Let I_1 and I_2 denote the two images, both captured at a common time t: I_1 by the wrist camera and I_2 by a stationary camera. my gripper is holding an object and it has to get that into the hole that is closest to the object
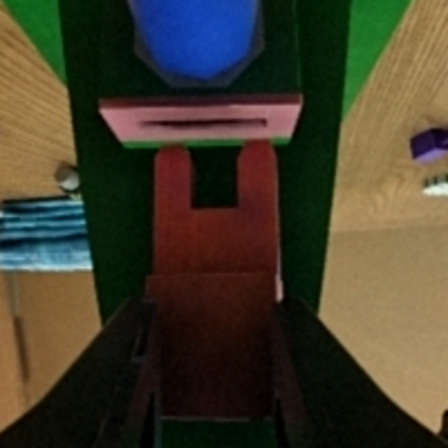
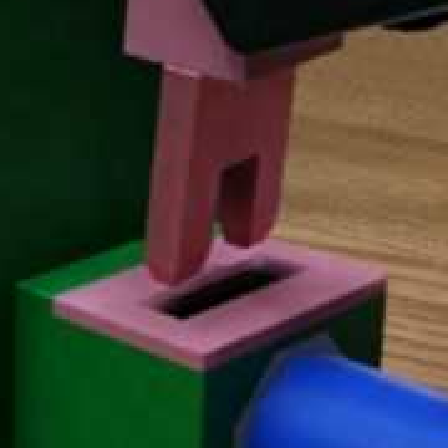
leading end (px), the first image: (215, 143)
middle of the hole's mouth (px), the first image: (202, 124)
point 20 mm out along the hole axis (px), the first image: (204, 242)
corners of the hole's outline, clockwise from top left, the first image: (139, 122), (264, 118), (263, 127), (143, 130)
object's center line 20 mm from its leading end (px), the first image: (216, 261)
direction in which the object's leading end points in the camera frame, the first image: [0.00, -0.93, 0.36]
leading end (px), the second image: (210, 260)
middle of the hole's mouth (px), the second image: (224, 284)
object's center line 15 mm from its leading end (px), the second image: (225, 126)
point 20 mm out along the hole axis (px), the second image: (233, 104)
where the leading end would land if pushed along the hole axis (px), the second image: (209, 288)
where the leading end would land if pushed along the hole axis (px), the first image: (215, 125)
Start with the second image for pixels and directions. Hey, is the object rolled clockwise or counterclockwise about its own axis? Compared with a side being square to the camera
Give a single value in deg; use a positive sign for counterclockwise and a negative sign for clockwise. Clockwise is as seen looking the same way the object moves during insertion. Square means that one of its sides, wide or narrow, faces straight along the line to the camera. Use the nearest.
-29.1
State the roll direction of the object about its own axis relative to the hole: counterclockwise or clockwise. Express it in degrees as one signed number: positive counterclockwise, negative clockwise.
7.1
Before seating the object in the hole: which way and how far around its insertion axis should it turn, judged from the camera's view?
clockwise 7.1°
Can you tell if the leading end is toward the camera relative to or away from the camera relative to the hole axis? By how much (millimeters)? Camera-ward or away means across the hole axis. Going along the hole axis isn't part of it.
toward, 1.5 mm
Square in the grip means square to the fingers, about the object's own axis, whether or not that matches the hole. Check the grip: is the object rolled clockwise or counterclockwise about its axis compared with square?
counterclockwise
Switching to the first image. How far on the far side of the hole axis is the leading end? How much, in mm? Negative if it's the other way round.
0.3
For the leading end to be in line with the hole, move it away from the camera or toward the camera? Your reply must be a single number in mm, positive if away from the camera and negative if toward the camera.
-0.3
